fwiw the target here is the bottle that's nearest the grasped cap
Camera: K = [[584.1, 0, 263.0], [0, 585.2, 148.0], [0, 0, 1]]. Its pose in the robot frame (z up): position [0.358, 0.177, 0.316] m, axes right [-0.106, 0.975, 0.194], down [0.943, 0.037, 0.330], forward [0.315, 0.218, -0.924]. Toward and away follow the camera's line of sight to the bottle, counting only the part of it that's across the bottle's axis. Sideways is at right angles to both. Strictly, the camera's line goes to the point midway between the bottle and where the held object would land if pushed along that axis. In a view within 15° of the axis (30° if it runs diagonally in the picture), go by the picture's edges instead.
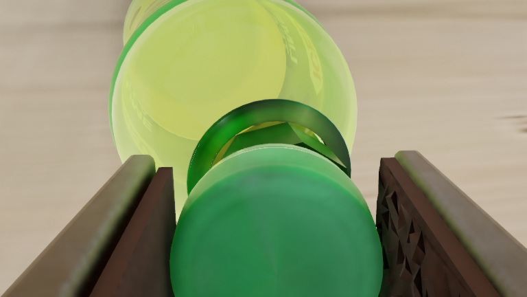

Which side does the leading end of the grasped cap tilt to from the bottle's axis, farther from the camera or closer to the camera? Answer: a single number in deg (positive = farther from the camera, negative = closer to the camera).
10
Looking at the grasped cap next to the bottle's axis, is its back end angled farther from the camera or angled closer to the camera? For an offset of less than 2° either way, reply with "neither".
Closer
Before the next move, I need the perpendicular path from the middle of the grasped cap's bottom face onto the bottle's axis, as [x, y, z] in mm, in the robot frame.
[-0.5, 3.7, 0.0]
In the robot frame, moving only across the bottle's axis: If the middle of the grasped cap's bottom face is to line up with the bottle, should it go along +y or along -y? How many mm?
3.7 mm +y
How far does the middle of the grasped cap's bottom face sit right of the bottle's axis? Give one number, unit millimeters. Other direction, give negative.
-3.5
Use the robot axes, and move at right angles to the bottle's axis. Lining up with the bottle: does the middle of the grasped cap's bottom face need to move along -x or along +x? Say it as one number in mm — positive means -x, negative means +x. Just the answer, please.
0.5
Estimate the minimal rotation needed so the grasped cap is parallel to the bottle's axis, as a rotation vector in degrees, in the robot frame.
[-12, 5, 0]
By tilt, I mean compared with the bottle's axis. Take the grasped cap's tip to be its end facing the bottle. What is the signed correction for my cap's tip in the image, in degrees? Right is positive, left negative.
-8°
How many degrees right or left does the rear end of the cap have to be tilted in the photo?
8° right.
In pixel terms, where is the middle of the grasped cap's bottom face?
[275, 232]
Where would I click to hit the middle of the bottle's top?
[287, 210]
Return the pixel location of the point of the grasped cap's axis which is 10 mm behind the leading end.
[275, 258]
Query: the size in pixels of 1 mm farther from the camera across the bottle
5.1
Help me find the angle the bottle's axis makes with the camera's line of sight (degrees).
29
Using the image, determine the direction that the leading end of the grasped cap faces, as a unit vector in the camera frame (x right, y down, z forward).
[0.01, -0.24, 0.97]
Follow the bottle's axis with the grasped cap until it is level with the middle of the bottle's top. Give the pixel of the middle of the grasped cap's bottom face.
[266, 212]
